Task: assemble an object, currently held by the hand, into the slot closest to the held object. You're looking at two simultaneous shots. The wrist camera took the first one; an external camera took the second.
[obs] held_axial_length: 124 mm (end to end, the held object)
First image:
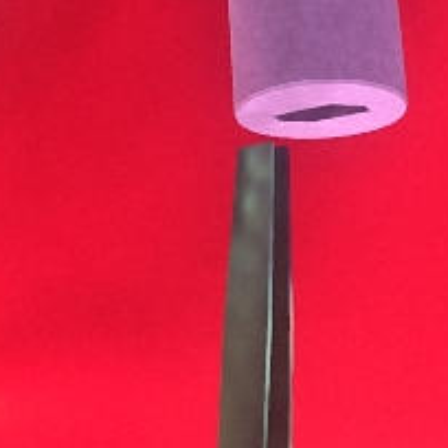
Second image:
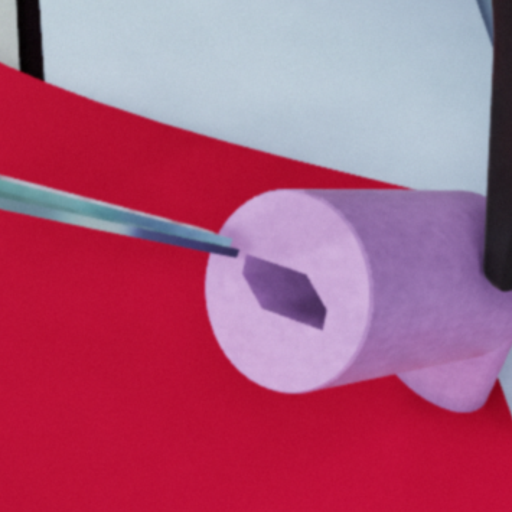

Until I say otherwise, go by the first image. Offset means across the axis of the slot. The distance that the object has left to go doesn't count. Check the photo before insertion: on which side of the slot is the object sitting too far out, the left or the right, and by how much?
The left, 7.9 mm
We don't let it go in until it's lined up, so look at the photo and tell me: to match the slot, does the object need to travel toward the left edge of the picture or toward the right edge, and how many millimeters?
Toward the right edge, 7.9 mm
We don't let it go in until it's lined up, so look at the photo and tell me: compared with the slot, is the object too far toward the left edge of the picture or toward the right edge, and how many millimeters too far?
Toward the left edge, 7.9 mm
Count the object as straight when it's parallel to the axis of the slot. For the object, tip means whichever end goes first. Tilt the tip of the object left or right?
Left
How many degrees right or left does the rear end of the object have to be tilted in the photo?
4° right.
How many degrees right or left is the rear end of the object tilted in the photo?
4° left.
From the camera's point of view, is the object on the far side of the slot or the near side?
The near side
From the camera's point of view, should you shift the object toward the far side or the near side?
The far side
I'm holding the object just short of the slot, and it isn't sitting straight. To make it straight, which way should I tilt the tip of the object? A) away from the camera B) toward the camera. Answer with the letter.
B
